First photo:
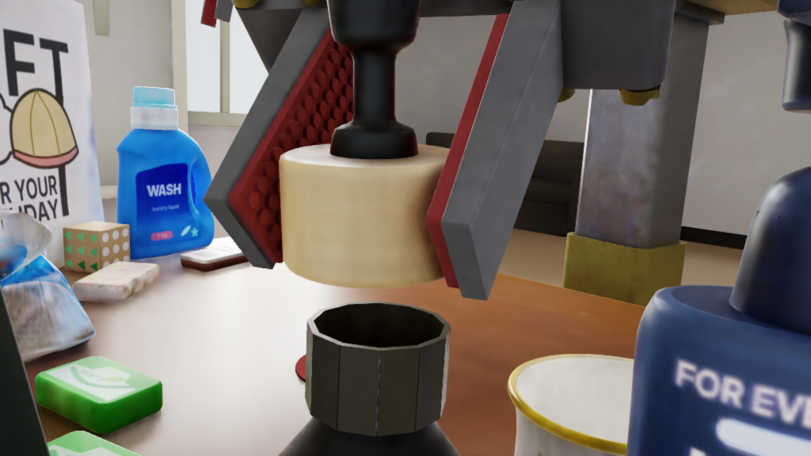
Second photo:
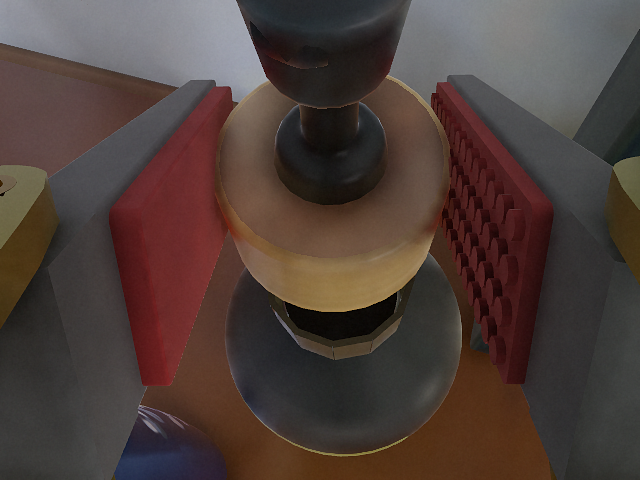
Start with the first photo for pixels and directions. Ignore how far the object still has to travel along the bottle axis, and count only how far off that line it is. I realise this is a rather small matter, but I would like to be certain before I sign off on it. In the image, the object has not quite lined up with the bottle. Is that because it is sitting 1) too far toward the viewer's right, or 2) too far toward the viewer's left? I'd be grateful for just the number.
2
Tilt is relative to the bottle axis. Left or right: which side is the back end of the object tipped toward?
Left
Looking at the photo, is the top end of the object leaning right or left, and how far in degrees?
Left, 2.6°
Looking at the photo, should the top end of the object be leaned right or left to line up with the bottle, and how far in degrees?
Right, 2.6°
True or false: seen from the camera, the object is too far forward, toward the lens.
True
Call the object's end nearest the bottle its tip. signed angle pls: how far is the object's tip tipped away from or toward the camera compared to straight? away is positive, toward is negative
+4.7°
